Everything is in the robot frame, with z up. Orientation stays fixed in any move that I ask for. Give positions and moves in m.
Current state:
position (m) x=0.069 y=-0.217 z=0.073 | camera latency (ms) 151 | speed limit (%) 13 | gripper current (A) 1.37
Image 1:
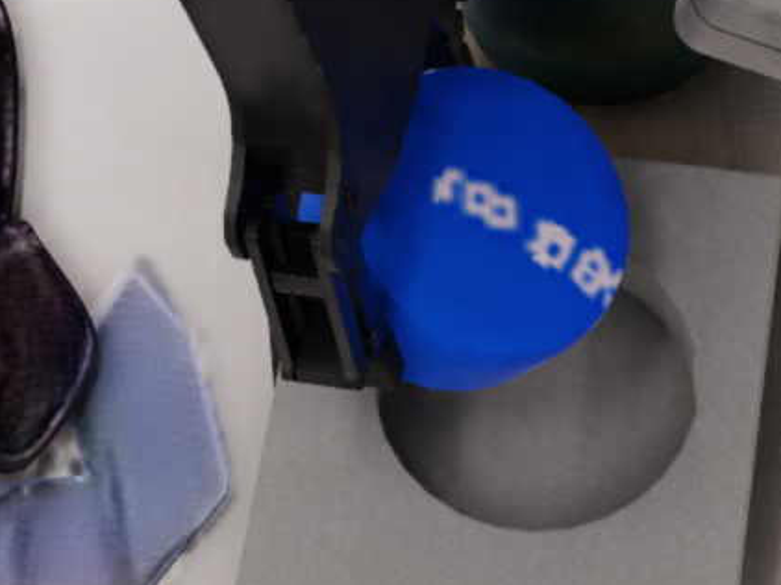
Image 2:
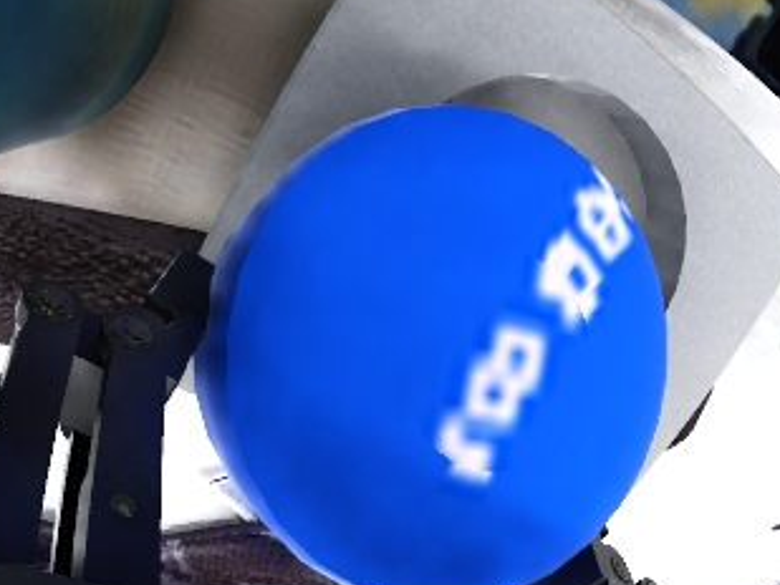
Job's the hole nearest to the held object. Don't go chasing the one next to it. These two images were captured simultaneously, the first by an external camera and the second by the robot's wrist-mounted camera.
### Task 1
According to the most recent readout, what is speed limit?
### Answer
13%
